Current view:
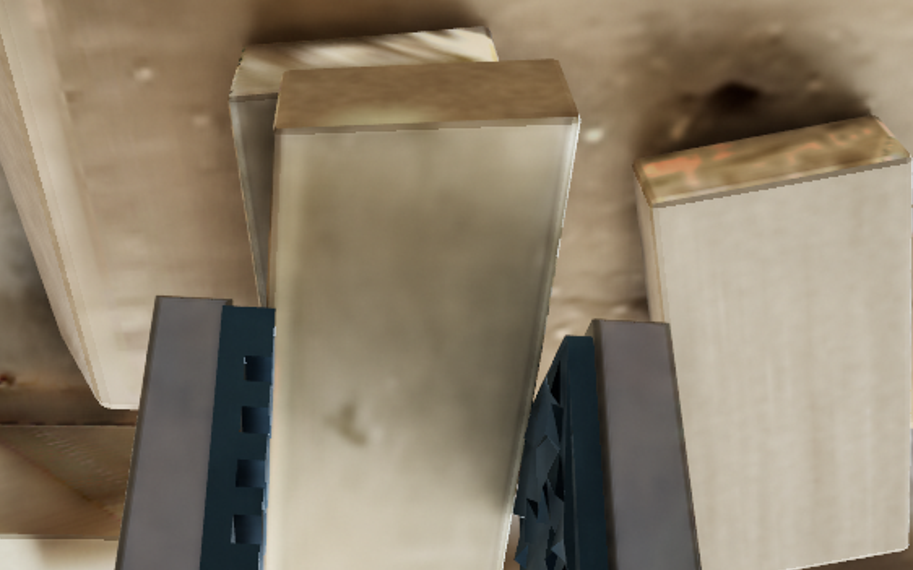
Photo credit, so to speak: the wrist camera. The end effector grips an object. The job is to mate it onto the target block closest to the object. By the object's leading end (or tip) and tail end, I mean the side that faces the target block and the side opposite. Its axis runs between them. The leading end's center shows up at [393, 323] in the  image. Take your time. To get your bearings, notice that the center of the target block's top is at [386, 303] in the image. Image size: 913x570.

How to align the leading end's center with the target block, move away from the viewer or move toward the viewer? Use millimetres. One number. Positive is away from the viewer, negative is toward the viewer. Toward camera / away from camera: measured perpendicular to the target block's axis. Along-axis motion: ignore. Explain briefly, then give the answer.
Leading end at [393, 323], target block at [386, 303]
Gap along the axis ≈ 3.5 mm
Pushed straight on, it lands at [392, 304]
Its miss has a component of 1.2 px away from the viewer
Scale that way ≈ 9.28 px/mm
Offset = 1.2 / 9.28 = 0.1 mm
Answer: -0.1
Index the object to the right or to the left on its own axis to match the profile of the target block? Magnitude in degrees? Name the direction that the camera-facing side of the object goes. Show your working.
Across its leading end, its midline runs from [269, 315] to [517, 330]
Matched to the target block, that would run from [270, 333] to [518, 312]
So it's rolled about 10° to the right
Answer: left, 10 deg
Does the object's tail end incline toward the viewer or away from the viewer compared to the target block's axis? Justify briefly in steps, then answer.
Leading end at [393, 323]
10 mm back along its center line: [396, 385]
If it were straight, that would be at [395, 382]
The difference has a component of 3.0 px away from the viewer
At about 9.95 px/mm, that's 3.0 / 9.95 = 0.3 mm
Its tail end leans asin(0.3 / 10) = 2° that way, so its leading end points toward the viewer
Answer: away
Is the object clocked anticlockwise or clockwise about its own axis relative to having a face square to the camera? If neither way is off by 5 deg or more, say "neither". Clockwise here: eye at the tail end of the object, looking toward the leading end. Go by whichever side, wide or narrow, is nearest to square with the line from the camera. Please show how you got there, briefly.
Across its leading end, its midline runs from [269, 315] to [517, 330]
Square to the camera, that would run from [269, 328] to [518, 317]
So it's rolled about 7° clockwise
Answer: clockwise
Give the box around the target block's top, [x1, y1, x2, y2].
[222, 67, 529, 501]
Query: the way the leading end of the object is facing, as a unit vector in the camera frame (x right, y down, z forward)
[0.03, -0.47, 0.88]
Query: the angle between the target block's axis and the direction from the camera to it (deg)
29 deg
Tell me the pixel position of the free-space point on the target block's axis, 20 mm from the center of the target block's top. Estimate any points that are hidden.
[390, 425]
